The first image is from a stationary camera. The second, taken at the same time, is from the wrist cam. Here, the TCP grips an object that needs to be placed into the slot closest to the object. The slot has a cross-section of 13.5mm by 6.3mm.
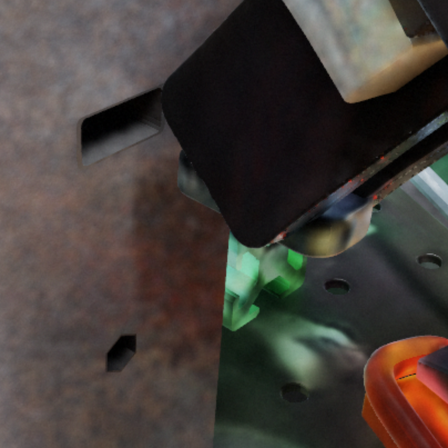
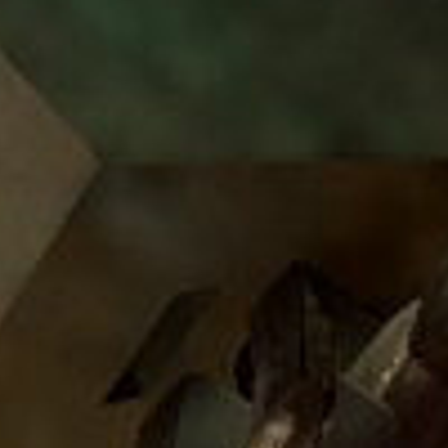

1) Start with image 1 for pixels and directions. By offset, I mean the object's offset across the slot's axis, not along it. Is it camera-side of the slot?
No.
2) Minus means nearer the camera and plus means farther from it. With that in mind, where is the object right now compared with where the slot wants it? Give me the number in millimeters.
+8.9 mm
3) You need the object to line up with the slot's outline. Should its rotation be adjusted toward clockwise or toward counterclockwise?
It should be adjusted toward counterclockwise.
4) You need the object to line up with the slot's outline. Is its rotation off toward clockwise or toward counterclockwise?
It's off toward clockwise.
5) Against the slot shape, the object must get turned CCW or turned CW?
CCW
